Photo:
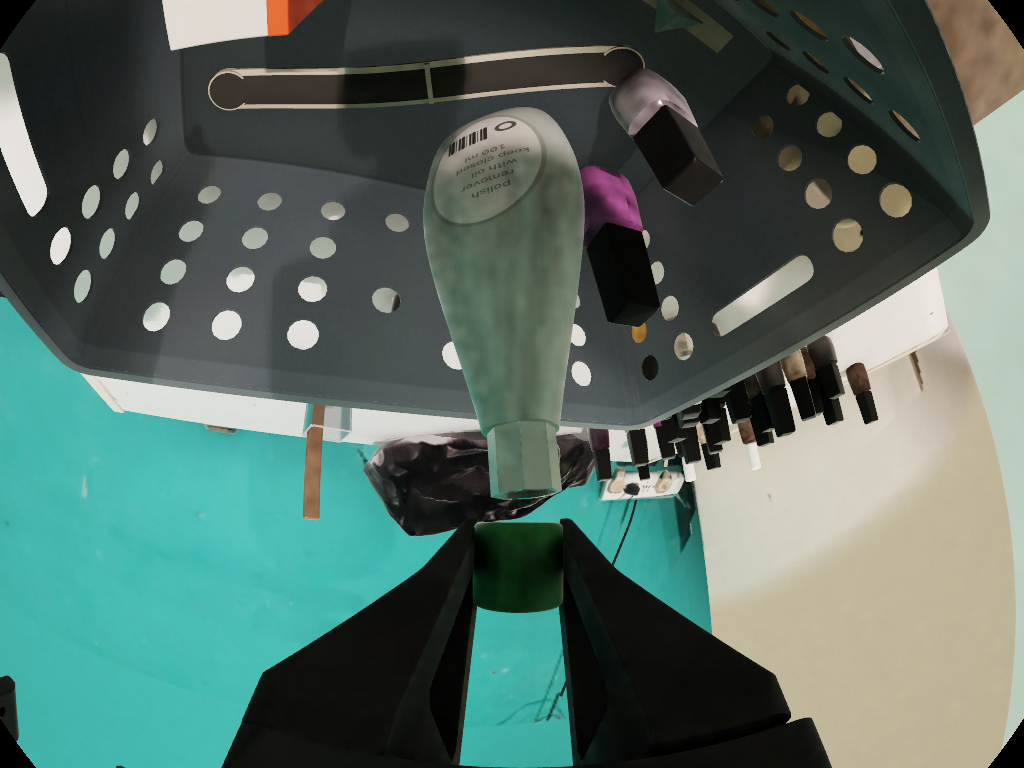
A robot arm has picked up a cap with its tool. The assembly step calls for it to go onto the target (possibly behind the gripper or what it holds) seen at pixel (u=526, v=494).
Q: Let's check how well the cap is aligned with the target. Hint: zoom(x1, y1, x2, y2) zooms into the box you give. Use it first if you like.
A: zoom(460, 470, 620, 630)
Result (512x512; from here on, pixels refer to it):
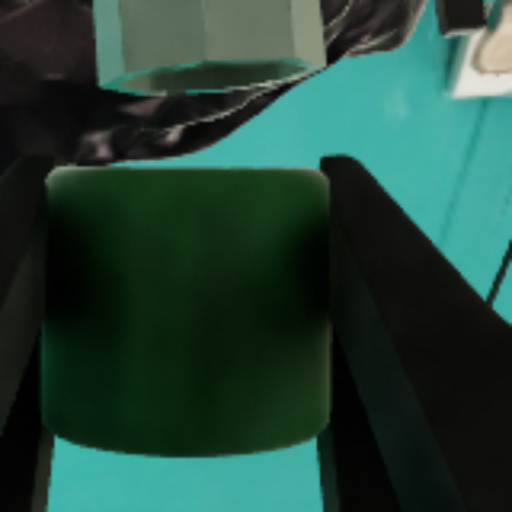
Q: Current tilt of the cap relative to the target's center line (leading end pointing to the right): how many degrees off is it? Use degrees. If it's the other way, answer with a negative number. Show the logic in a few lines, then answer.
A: Leading end at (187, 167)
20 mm back along its center line: (185, 410)
If it were straight, that would be at (207, 412)
The difference has a component of 22.5 px to the left
At about 12.71 px/mm, that's 22.5 / 12.71 = 1.8 mm
Its rear end leans asin(1.8 / 20) = 5° that way, so its leading end points to the right
Answer: 5
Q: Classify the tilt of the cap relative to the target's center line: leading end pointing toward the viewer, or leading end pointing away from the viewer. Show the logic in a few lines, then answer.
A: If it were straight, the cap would be seen about 86° from end-on
It's seen about 90° from end-on
Its rear end leans 90 - 86 = 4° away from the viewer, so its leading end points toward the viewer
Answer: toward
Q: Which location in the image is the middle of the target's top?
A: (212, 78)
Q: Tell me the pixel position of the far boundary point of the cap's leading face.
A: (189, 168)
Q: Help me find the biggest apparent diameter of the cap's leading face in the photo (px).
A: 284
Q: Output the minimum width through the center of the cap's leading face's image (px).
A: 4
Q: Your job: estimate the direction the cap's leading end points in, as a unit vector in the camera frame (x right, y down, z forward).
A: [0.01, -0.95, 0.33]
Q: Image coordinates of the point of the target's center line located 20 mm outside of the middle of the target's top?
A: (233, 327)
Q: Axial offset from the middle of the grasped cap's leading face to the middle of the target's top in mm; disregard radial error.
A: 6.8 mm
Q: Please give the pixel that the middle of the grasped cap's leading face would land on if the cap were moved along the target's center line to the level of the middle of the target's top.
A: (180, 85)
